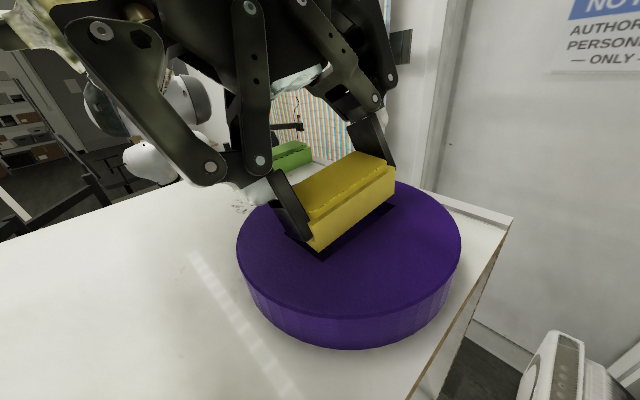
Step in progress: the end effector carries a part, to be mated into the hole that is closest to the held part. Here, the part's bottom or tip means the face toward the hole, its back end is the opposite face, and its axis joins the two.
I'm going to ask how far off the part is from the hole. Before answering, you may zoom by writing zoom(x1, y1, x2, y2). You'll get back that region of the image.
zoom(210, 100, 450, 340)
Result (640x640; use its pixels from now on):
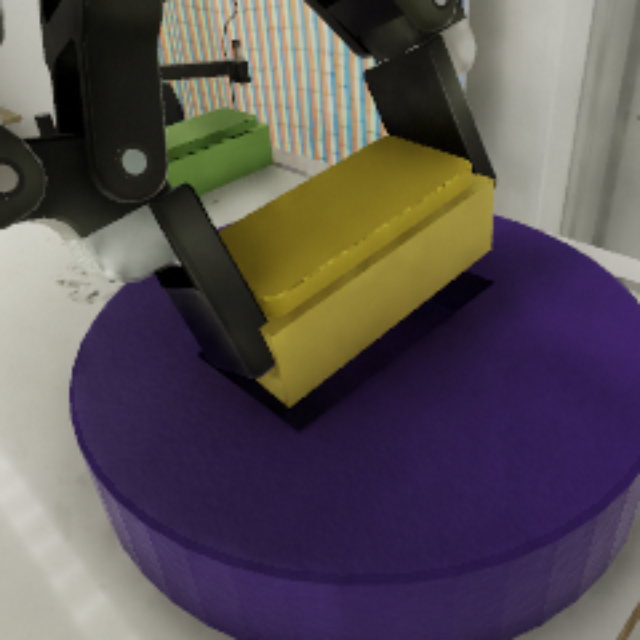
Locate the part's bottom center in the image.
(349, 289)
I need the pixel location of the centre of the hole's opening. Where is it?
(352, 316)
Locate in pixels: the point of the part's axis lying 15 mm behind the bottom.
(342, 237)
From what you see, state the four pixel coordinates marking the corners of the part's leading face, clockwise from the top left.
(200, 332), (392, 206), (491, 248), (289, 408)
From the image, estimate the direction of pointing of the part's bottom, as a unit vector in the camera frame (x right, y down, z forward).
[0.16, 0.78, 0.61]
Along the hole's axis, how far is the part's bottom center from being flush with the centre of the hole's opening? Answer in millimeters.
7.4 mm
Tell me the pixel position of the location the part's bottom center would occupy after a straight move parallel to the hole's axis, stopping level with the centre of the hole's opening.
(351, 315)
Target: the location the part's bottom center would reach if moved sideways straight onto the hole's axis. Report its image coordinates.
(350, 291)
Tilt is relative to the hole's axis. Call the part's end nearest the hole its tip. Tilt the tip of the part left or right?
Left
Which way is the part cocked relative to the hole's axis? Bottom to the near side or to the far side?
far side
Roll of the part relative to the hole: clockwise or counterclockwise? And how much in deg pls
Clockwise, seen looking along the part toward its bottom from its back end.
3° clockwise
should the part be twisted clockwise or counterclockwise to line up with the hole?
counterclockwise
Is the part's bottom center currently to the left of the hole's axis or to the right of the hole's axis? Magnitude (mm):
0.2 mm left
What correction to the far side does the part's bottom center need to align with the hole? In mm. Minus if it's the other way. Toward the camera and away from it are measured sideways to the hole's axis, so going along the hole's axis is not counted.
-0.5
